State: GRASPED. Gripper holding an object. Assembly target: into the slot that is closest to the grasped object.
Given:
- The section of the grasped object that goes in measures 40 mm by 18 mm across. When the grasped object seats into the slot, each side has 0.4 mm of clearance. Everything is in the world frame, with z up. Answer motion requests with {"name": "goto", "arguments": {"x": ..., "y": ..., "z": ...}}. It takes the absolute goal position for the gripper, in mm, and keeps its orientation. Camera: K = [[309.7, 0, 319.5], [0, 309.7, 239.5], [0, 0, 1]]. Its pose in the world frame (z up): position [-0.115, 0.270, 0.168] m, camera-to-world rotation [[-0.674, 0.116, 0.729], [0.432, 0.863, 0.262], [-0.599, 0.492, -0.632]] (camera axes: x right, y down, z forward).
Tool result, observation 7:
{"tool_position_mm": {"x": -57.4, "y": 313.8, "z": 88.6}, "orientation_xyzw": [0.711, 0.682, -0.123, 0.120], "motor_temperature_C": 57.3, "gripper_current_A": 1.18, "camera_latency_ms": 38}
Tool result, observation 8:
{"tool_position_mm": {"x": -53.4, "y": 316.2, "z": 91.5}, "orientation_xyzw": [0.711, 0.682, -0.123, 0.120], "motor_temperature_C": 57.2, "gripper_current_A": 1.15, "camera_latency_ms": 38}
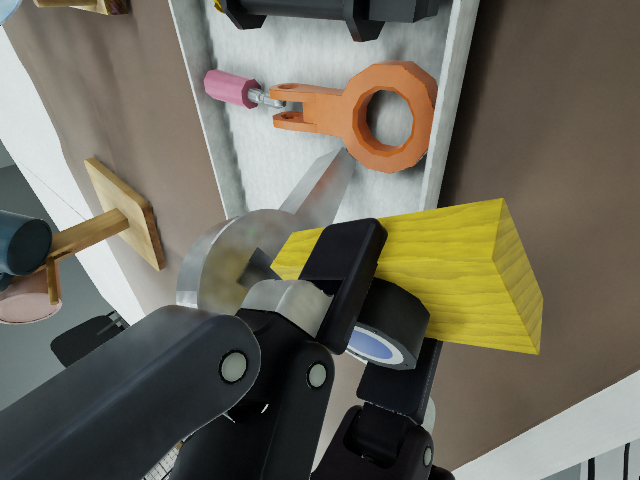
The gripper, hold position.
{"name": "goto", "arguments": {"x": -53.4, "y": 316.2, "z": 91.5}}

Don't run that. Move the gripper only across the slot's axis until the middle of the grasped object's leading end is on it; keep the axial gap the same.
{"name": "goto", "arguments": {"x": -53.4, "y": 319.0, "z": 93.6}}

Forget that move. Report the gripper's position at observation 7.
{"x": -57.4, "y": 313.8, "z": 88.6}
